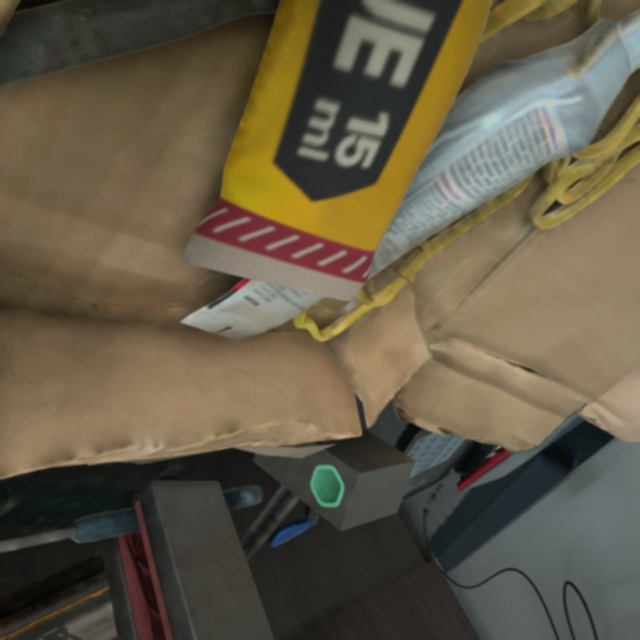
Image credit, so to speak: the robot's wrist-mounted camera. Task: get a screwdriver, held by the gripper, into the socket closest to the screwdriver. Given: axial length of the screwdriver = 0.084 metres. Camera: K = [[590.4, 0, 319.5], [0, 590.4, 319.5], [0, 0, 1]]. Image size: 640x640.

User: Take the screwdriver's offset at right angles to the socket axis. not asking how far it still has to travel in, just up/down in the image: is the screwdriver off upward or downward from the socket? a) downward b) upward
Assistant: b

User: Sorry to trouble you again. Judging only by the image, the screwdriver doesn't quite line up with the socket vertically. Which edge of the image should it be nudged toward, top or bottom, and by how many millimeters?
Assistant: Bottom, 2 mm

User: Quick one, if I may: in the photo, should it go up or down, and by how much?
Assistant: Down, 2 mm

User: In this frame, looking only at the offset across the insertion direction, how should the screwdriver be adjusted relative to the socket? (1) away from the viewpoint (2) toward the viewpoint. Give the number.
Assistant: 1

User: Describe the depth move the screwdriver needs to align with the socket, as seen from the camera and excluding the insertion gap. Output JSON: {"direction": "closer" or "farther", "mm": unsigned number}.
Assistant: {"direction": "farther", "mm": 5}

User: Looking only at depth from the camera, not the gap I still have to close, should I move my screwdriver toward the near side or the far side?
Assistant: Toward the far side.

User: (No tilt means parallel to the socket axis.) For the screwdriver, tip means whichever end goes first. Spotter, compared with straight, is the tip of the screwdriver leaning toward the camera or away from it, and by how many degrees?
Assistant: Away from the camera, 6°
